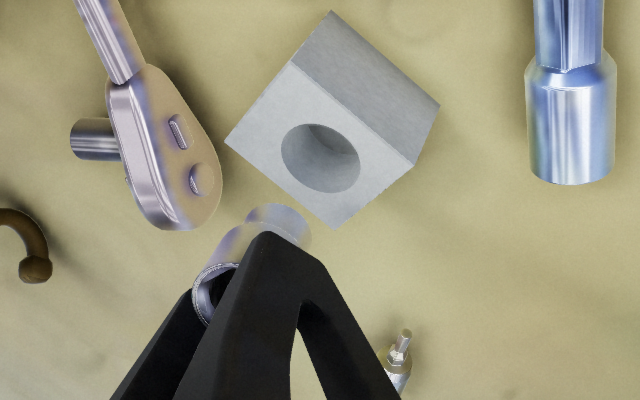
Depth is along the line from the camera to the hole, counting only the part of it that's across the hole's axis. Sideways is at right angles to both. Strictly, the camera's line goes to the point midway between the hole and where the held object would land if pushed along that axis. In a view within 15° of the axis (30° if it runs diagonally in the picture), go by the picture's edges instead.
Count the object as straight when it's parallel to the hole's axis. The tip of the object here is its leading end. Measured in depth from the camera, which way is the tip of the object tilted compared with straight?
Away from the camera

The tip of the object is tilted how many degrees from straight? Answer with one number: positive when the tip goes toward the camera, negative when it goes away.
-15°

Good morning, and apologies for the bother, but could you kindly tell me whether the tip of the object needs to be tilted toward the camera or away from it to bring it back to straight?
Toward

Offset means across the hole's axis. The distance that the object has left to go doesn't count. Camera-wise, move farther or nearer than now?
Nearer

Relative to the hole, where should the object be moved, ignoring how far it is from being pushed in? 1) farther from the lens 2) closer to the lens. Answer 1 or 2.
2

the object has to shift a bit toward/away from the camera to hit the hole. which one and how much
toward, 5.8 mm
